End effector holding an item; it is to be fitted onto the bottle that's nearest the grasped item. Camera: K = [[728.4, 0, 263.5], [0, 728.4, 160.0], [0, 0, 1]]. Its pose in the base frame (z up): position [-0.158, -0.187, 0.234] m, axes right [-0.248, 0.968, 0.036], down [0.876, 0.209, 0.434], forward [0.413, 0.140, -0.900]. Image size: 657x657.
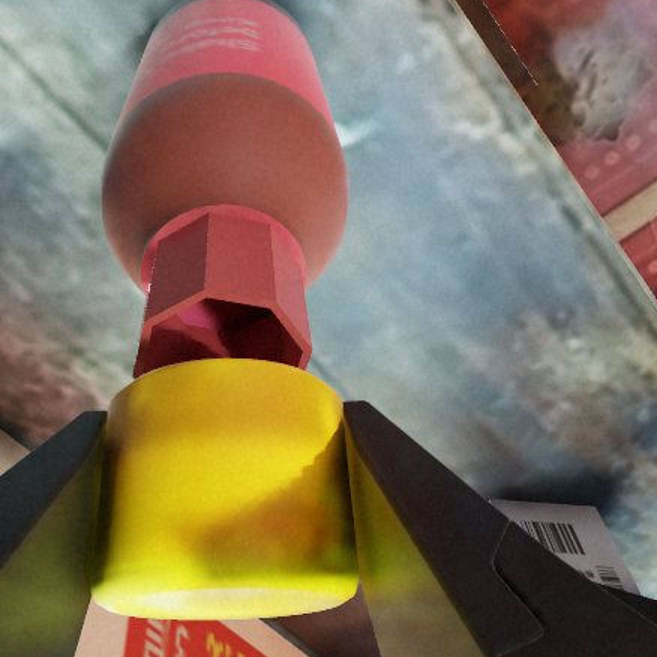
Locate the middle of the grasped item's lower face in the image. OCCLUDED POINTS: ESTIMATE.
[226, 398]
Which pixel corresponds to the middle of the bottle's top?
[222, 363]
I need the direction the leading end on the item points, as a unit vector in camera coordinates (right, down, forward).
[-0.03, -0.79, 0.61]
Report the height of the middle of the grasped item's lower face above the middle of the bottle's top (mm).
7.8 mm
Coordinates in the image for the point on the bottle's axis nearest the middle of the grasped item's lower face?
[221, 399]
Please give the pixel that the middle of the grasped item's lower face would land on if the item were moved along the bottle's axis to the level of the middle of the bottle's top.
[227, 362]
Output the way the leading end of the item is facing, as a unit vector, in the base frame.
[-0.43, -0.11, -0.90]
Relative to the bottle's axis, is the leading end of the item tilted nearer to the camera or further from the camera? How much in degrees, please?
nearer, 26.3 deg
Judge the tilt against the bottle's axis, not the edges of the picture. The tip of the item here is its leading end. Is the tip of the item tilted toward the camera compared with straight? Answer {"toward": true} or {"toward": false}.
{"toward": true}
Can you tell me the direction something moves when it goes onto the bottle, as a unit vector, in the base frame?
[0.00, 0.00, -1.00]
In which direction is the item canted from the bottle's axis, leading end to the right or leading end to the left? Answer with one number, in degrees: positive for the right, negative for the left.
-0.7
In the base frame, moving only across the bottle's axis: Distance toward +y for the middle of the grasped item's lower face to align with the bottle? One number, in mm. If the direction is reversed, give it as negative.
-0.7
